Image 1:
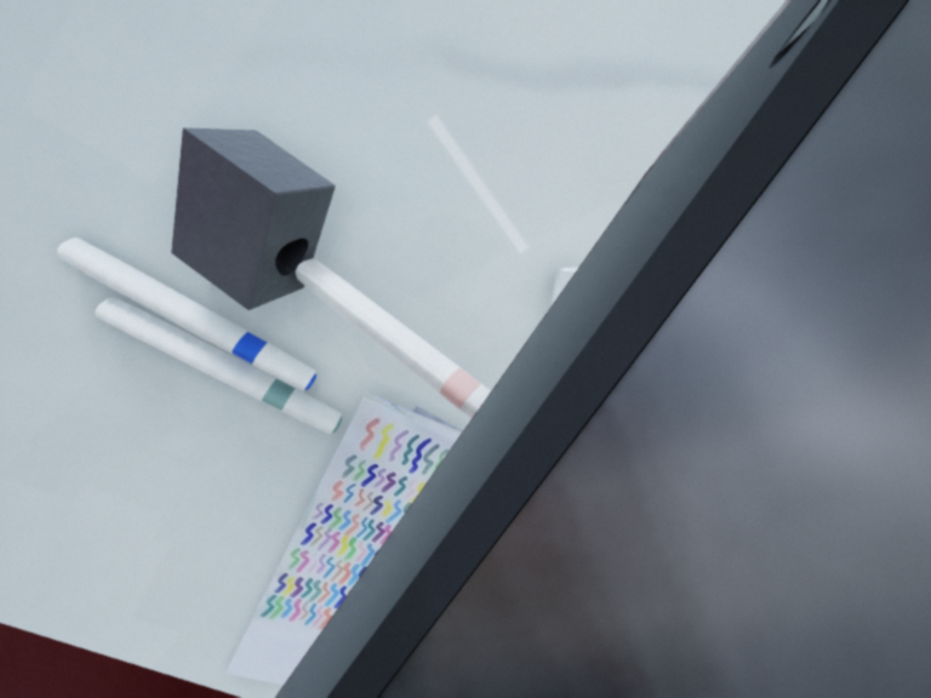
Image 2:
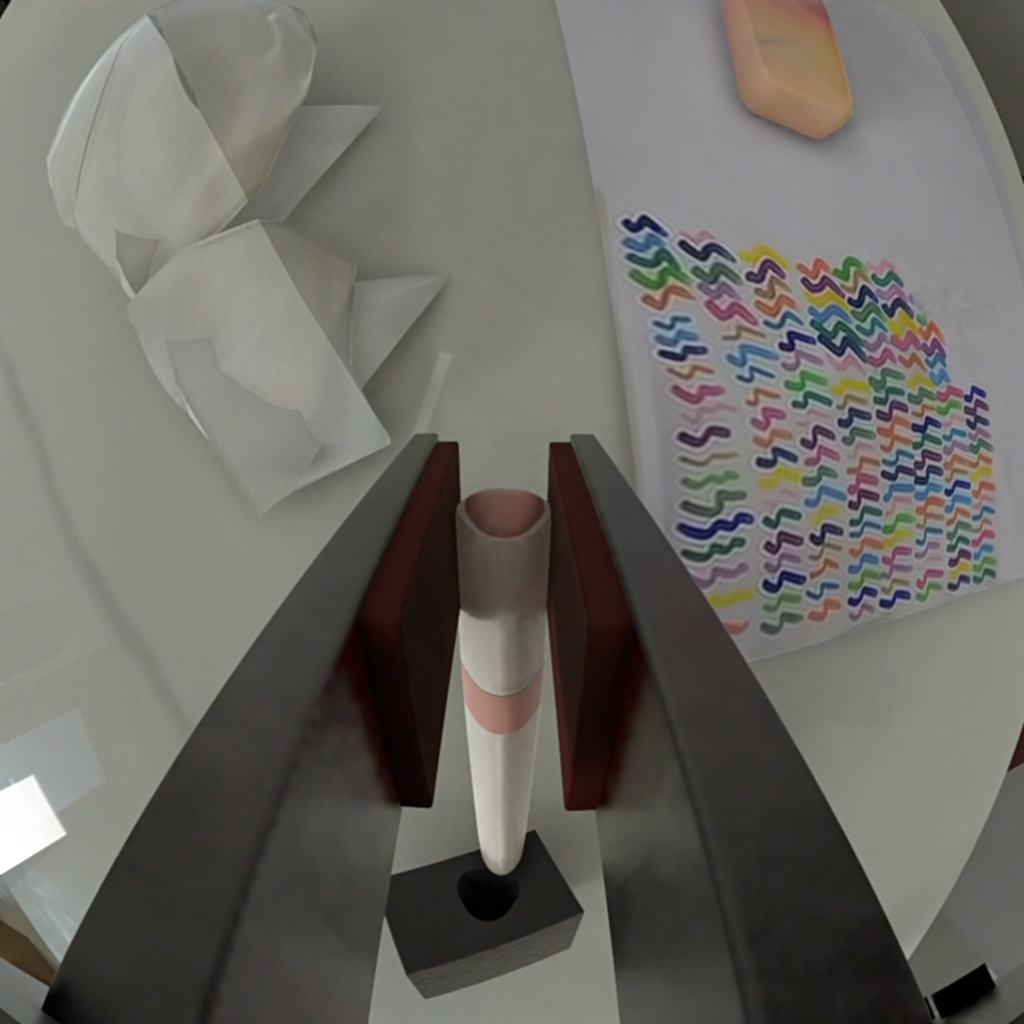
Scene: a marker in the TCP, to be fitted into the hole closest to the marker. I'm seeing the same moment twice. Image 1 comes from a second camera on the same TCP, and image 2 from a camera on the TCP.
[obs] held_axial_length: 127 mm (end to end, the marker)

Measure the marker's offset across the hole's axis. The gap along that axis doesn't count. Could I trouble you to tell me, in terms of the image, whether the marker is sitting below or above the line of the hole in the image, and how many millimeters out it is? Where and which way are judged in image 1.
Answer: Below, 1.0 mm
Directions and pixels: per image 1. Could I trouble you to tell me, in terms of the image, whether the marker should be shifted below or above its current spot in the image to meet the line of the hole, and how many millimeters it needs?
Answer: Above, 1.0 mm
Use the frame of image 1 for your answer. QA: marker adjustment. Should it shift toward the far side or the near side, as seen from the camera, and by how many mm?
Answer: Near side, 12.8 mm
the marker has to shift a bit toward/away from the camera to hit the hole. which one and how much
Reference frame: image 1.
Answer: toward, 12.8 mm
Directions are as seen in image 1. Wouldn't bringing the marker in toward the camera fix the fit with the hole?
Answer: Yes
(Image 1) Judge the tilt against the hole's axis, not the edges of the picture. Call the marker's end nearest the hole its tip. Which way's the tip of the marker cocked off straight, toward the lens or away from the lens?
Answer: Away
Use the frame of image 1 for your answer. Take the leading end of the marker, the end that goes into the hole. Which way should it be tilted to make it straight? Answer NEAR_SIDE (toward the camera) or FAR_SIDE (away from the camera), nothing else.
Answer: NEAR_SIDE
